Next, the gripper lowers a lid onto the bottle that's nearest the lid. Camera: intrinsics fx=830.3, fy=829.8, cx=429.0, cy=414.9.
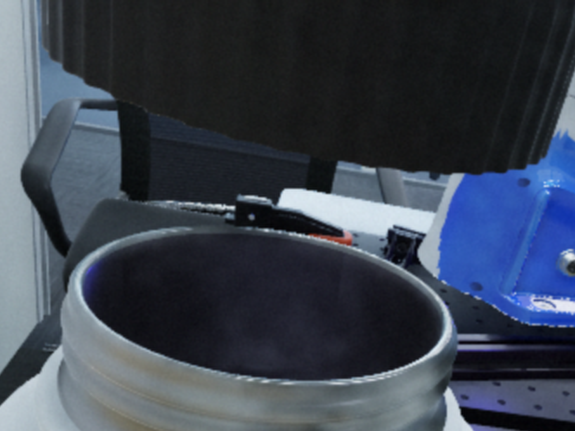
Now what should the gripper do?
Tilt the lid's upper end 2 degrees left, pivoting on its lower end. Move the lid 2.5 mm left and 3.3 mm towards the camera. Then push it straight on.
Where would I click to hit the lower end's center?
(311, 87)
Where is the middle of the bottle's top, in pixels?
(272, 291)
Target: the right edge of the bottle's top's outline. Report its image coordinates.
(455, 315)
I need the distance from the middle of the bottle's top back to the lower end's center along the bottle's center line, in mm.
29.8 mm
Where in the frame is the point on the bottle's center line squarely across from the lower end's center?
(292, 88)
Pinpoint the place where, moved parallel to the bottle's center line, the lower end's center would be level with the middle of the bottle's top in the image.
(289, 285)
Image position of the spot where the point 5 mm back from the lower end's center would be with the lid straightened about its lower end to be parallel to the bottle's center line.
(315, 49)
